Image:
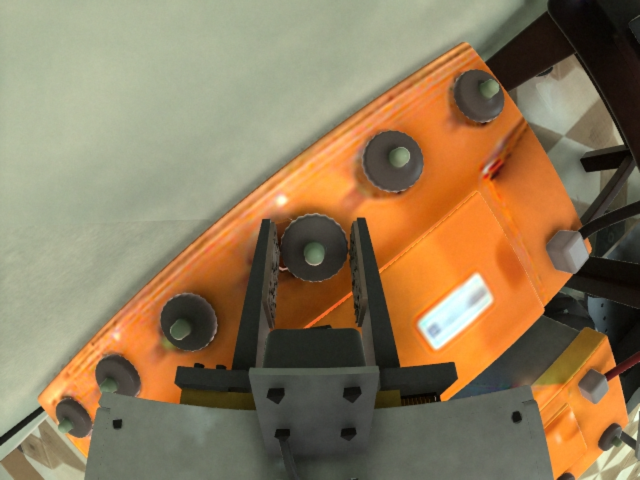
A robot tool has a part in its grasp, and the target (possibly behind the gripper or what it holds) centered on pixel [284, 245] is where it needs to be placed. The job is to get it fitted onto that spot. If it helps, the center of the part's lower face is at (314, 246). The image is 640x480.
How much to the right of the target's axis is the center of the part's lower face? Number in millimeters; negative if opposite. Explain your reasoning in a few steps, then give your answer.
Leading end at (314, 246), target at (284, 245)
Gap along the axis ≈ 3.7 mm
Pushed straight on, it lands at (314, 245)
Its miss has a component of 29.5 px to the right
Scale that way ≈ 1.83 px/mm
Offset = 29.5 / 1.83 = 16.1 mm
Answer: 16.1

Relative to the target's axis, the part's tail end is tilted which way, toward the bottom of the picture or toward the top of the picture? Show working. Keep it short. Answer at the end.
Leading end at (314, 246)
20 mm back along its center line: (314, 254)
If it were straight, that would be at (315, 249)
The difference has a component of 5.1 px toward the bottom of the picture
At about 2.1 px/mm, that's 5.1 / 2.1 = 2.4 mm
Its tail end leans asin(2.4 / 20) = 7° that way, so its leading end points toward the top of the picture
Answer: Down

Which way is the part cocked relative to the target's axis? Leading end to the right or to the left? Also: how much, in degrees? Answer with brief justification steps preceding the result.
Leading end at (314, 246)
20 mm back along its center line: (314, 254)
If it were straight, that would be at (315, 249)
The difference has a component of 0.7 px to the left
At about 2.11 px/mm, that's 0.7 / 2.11 = 0.3 mm
Its tail end leans asin(0.3 / 20) = 1° that way, so its leading end points to the right
Answer: 1° right

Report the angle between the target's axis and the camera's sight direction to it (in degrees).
7

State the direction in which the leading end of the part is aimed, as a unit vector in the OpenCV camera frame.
[-0.02, -0.19, 0.98]

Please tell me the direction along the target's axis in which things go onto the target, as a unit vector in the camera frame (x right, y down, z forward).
[-0.04, -0.07, 1.00]
